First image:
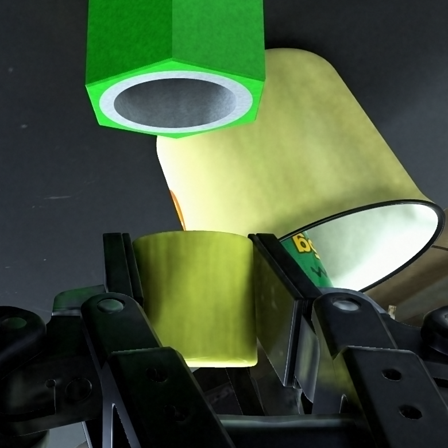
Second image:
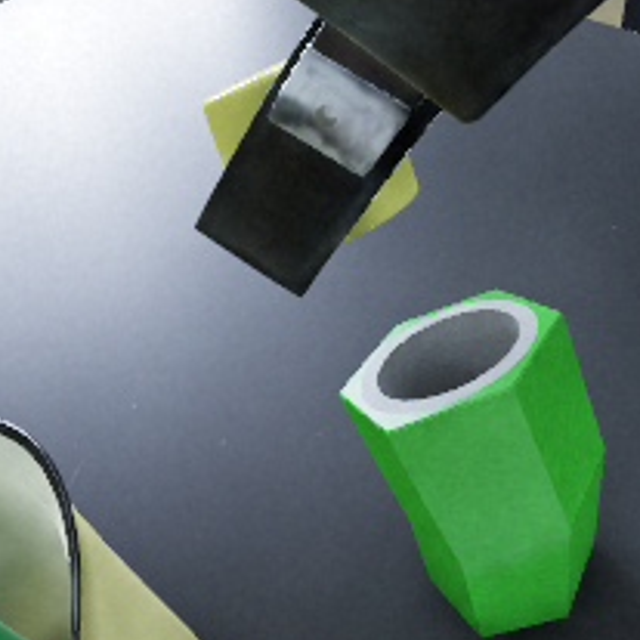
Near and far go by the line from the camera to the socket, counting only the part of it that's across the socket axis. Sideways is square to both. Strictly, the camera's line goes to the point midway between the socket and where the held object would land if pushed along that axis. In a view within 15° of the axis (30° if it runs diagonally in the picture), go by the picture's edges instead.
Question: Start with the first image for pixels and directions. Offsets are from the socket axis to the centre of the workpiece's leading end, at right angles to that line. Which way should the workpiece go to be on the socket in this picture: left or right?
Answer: left
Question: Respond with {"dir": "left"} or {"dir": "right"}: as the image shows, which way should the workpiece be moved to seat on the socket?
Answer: {"dir": "left"}
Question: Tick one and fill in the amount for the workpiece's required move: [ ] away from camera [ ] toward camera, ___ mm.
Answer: Toward camera, 9 mm
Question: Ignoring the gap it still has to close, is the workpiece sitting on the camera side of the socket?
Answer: No
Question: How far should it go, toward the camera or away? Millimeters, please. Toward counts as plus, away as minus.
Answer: +9 mm
